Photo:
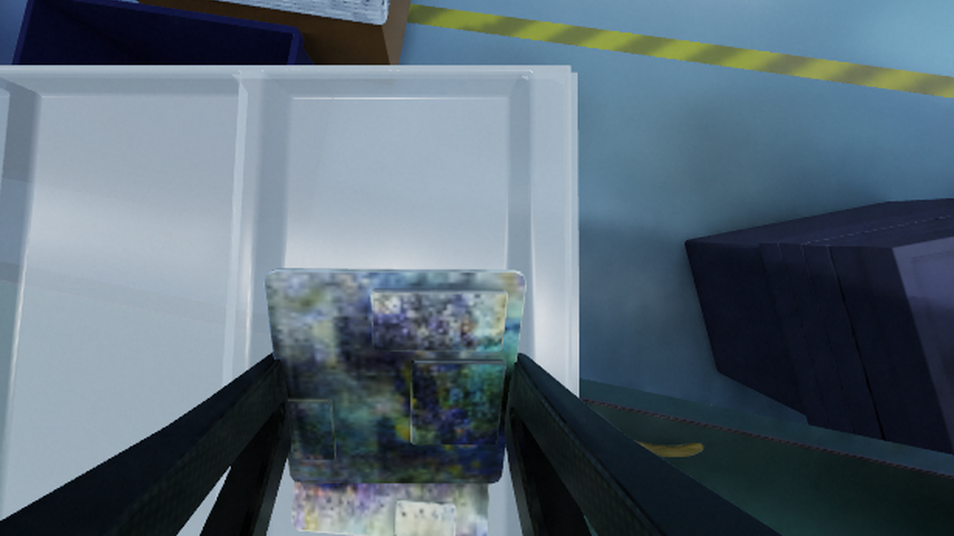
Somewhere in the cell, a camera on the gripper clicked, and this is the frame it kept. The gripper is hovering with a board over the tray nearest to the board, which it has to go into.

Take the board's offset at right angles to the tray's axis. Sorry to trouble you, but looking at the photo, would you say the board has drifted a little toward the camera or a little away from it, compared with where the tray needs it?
away

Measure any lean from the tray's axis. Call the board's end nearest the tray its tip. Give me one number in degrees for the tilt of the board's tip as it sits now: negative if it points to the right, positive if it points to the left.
+8°

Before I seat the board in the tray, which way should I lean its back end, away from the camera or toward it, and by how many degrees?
Toward the camera, by 21 degrees.

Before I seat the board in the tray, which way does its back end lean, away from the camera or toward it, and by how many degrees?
Away from the camera, by 21 degrees.

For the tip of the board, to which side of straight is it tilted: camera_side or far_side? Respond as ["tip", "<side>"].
["tip", "camera_side"]

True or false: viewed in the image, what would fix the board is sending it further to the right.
False
